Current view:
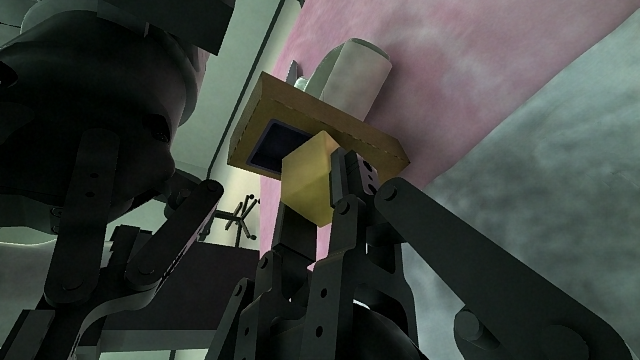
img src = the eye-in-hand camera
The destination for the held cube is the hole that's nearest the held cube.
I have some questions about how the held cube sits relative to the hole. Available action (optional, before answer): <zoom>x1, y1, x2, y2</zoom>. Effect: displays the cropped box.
<zoom>250, 80, 450, 280</zoom>
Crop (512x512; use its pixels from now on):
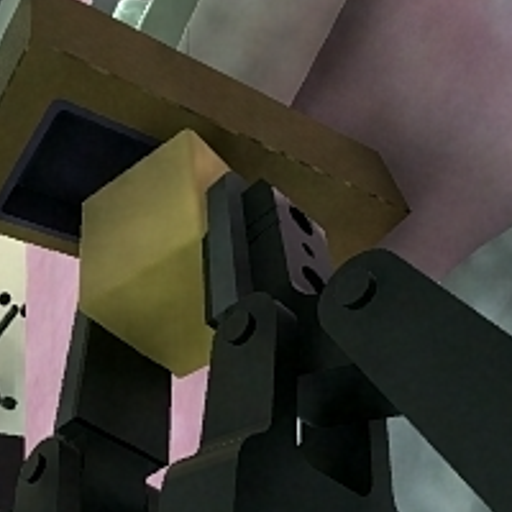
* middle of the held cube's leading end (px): [179, 206]
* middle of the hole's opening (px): [95, 187]
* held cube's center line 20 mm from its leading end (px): [183, 267]
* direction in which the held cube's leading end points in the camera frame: [-0.05, -0.69, 0.72]

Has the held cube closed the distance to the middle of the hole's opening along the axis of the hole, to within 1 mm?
no
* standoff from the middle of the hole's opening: 6.2 mm
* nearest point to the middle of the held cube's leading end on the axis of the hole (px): [97, 206]
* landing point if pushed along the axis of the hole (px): [175, 188]

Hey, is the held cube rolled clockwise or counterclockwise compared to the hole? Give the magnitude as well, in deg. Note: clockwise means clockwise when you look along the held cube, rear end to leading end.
clockwise, 18.4°

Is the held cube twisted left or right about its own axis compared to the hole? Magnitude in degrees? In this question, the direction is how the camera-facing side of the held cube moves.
right, 18.4°

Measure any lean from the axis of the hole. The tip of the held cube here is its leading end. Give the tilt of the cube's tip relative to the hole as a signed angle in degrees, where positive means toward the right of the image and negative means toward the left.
+5.2°

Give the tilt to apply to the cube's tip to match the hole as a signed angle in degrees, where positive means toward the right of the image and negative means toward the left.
-5.2°

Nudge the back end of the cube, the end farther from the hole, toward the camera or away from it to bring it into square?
Away from it

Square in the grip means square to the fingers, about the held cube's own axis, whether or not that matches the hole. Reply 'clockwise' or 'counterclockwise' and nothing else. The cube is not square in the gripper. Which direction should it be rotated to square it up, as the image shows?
counterclockwise

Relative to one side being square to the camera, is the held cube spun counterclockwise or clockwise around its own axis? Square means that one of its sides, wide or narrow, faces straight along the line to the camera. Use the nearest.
counterclockwise

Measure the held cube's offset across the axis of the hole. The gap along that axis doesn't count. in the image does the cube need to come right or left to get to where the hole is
left

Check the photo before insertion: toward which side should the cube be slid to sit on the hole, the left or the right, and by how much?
The left, 18.2 mm

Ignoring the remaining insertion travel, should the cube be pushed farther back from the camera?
No.

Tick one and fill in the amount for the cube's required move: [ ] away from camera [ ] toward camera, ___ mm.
Toward camera, 3.9 mm
